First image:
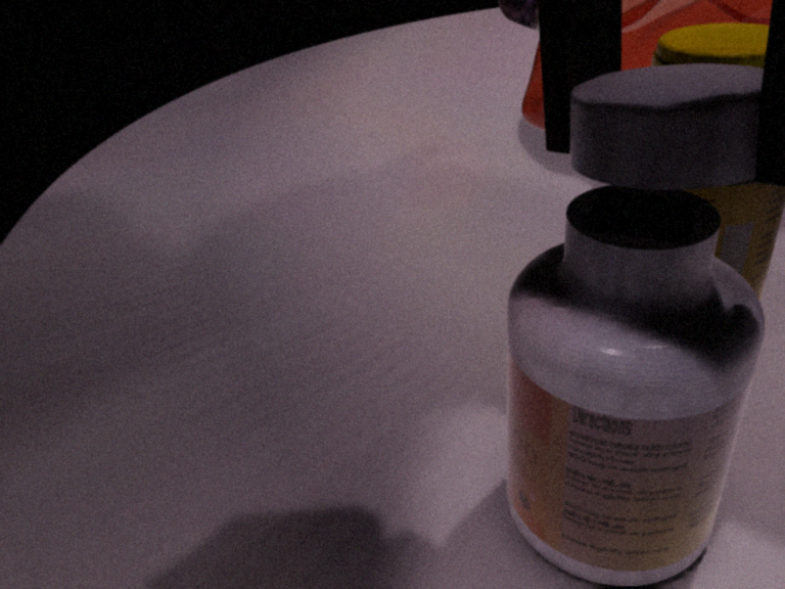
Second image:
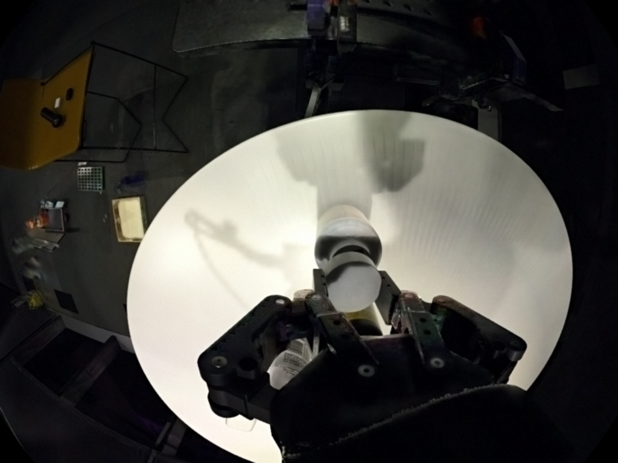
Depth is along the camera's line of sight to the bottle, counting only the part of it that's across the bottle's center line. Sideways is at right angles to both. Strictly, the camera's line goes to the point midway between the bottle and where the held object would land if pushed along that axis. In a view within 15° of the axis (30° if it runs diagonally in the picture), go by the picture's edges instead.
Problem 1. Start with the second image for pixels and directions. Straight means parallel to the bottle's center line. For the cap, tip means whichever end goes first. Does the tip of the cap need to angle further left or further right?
Further right
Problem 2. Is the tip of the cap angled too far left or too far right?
Too far left
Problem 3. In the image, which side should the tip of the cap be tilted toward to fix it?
Right
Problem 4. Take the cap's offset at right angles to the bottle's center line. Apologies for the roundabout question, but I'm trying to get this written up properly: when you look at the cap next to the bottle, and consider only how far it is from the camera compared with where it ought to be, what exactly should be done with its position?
Move it closer to the camera
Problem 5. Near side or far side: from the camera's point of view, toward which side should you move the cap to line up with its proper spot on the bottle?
Near side
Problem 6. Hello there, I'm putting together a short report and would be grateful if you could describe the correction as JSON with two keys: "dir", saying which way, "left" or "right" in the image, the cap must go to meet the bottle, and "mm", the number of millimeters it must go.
{"dir": "right", "mm": 3.7}
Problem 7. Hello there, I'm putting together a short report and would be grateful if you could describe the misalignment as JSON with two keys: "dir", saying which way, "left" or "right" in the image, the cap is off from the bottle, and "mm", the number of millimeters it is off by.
{"dir": "left", "mm": 3.7}
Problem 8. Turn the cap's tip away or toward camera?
away
